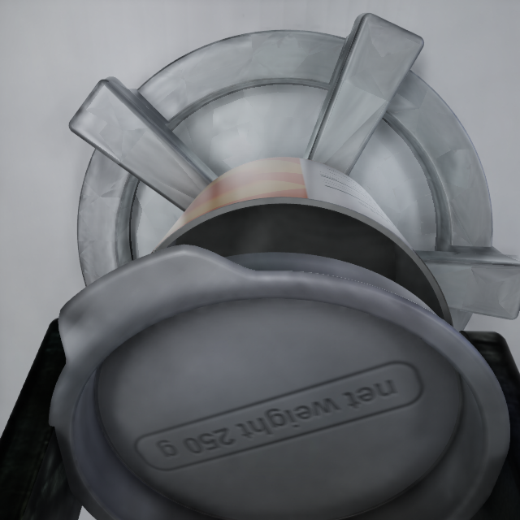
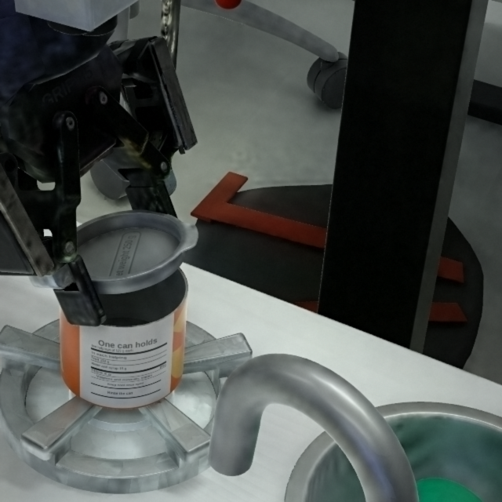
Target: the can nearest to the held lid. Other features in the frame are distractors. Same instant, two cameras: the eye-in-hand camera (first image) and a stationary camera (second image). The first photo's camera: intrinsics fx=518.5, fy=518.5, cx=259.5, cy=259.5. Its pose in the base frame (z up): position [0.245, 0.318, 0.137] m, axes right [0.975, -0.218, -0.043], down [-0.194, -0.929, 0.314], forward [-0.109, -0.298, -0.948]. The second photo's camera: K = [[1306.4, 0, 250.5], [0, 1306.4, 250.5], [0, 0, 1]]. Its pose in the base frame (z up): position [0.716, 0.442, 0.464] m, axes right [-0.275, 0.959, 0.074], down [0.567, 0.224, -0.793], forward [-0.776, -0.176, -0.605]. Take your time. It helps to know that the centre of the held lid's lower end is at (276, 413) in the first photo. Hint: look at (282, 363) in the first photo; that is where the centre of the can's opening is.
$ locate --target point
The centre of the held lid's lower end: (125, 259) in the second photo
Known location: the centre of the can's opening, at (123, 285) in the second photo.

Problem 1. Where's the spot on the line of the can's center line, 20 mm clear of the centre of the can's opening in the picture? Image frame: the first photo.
(281, 428)

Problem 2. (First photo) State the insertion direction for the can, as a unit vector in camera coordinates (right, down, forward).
[0.04, -0.31, 0.95]

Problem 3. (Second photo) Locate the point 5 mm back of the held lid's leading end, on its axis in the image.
(123, 251)

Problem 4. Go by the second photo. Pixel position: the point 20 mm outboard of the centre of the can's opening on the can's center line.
(124, 254)

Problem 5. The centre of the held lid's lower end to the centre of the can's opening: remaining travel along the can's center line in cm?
1.6 cm

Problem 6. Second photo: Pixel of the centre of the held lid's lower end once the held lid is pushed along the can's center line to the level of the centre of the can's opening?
(124, 284)

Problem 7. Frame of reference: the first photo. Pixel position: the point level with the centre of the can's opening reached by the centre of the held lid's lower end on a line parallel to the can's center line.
(277, 364)

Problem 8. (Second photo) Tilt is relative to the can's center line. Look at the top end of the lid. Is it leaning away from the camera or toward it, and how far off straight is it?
Away from the camera, 7 degrees

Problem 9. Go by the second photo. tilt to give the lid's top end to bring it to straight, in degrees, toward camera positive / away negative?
+7°

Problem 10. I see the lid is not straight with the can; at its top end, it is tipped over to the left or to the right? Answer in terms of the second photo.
It is tipped to the left.

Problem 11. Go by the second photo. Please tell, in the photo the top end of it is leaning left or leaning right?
left

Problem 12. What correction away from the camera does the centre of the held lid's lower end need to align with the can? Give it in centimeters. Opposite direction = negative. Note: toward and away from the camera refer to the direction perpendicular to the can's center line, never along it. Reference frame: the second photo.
-0.1
